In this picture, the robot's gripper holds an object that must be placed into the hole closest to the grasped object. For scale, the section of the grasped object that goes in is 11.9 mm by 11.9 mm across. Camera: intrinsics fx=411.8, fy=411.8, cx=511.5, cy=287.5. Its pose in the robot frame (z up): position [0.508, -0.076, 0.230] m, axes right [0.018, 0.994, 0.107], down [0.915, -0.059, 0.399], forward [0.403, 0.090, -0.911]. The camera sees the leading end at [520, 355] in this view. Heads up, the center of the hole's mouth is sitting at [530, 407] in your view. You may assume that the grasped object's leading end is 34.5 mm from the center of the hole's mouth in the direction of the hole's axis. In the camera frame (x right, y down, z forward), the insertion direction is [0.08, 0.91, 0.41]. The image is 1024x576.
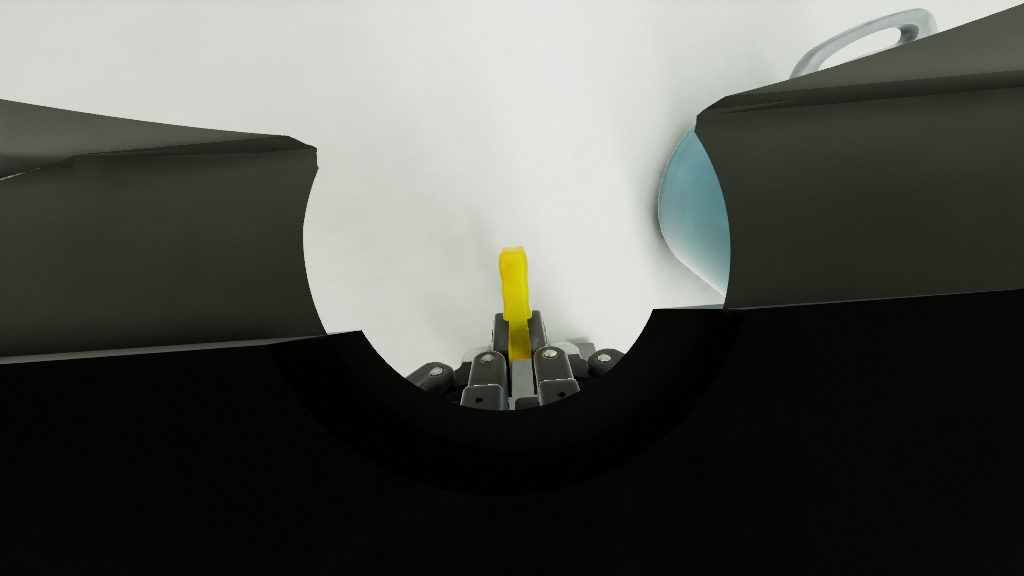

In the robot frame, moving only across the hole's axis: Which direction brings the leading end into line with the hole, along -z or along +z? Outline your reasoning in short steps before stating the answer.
Move right ≈ 2.5 mm, along [-0.06, 0.99, 0.09]
Move farther from the camera ≈ 3.5 mm, along [-0.01, 0.09, -1.00]
z: 2.5 × 0.09 + 3.5 × -1.0 = -3.3 mm
Final answer: -z
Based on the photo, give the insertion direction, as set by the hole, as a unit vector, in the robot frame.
[1.00, 0.06, 0.00]
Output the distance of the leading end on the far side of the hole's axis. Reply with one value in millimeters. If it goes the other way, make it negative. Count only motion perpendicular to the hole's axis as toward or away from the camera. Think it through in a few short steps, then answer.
Leading end at [520, 355], hole at [530, 407]
Gap along the axis ≈ 34.5 mm
Pushed straight in, it lands at [525, 412]
Its miss has a component of 4.6 px closer to the camera
Scale that way ≈ 1.32 px/mm
Offset = 4.6 / 1.32 = 3.5 mm
Final answer: -3.5
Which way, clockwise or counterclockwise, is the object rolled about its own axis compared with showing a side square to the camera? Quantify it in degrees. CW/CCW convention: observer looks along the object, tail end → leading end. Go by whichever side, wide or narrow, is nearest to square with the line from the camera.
Clockwise, 4 degrees
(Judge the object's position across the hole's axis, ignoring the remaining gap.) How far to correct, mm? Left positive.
-2.5 mm
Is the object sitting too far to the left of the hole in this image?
Yes
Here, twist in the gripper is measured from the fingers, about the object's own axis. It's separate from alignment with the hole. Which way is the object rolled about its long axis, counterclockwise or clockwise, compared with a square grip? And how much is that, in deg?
Clockwise, 3 degrees
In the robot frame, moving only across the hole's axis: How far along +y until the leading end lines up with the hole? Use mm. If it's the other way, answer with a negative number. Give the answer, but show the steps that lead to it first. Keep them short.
Move right ≈ 2.5 mm, along [-0.06, 0.99, 0.09]
Move farther from the camera ≈ 3.5 mm, along [-0.01, 0.09, -1.00]
y: 2.5 × 0.99 + 3.5 × 0.09 = 2.8 mm
Final answer: 2.8
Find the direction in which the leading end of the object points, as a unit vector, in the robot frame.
[1.00, 0.06, 0.00]
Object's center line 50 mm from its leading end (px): [513, 256]
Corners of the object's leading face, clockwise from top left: [510, 349], [532, 348], [532, 361], [509, 362]
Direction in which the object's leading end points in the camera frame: [0.08, 0.91, 0.40]
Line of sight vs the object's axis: 57 degrees
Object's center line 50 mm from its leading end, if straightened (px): [512, 256]
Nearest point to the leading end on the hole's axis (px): [525, 350]
